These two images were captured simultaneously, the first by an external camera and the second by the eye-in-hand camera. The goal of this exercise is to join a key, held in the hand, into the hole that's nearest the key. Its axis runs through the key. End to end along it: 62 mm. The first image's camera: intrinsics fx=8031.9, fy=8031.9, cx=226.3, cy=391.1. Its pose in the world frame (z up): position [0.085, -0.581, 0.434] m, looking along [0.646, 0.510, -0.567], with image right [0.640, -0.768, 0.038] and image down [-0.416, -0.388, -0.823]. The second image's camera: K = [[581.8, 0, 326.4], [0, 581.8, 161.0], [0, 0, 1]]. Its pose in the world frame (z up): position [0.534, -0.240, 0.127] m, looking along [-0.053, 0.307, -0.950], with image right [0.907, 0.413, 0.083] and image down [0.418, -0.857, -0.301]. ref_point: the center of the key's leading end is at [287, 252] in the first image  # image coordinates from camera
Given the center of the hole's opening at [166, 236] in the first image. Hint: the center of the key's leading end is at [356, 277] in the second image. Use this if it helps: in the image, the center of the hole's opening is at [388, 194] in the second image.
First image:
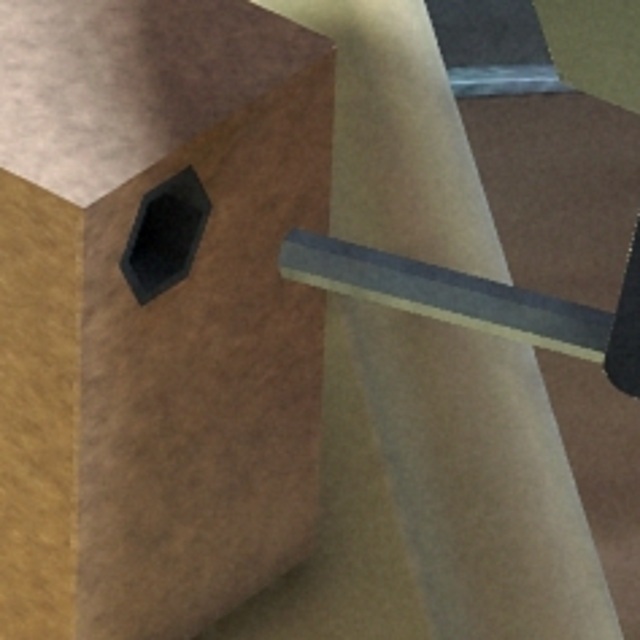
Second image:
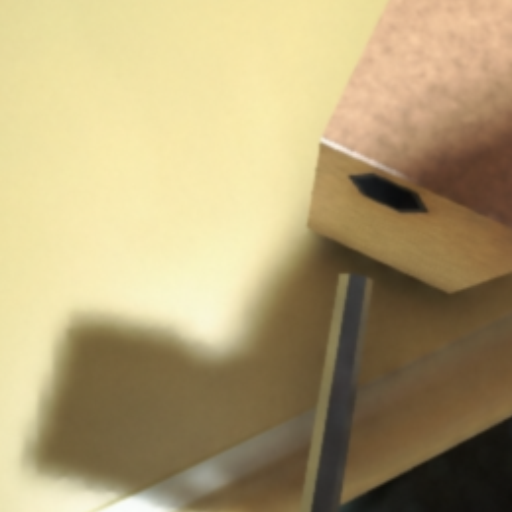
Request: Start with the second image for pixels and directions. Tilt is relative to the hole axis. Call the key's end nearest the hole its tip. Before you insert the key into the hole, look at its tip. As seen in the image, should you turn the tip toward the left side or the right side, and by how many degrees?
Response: The right side, 14 degrees

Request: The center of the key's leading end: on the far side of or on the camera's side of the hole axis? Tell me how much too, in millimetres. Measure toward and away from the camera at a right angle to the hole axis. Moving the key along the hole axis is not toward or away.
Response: camera's side, 4 mm

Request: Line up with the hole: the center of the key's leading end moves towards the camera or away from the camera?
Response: away

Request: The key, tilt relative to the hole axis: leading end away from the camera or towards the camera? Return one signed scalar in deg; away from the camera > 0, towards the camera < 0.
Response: 1

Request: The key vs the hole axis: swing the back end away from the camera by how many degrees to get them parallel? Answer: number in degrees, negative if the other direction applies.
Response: 1
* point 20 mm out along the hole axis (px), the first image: [344, 324]
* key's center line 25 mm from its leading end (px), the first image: [554, 324]
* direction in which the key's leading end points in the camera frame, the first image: [-0.90, -0.25, 0.35]
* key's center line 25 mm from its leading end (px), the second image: [321, 493]
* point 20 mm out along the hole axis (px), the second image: [330, 326]
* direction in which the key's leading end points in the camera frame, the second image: [0.18, -0.92, 0.34]
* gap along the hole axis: 13 mm
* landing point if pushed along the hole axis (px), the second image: [395, 187]
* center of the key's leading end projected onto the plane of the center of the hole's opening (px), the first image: [169, 194]

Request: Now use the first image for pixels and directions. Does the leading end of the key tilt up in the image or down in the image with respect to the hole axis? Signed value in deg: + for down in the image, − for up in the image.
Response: 10
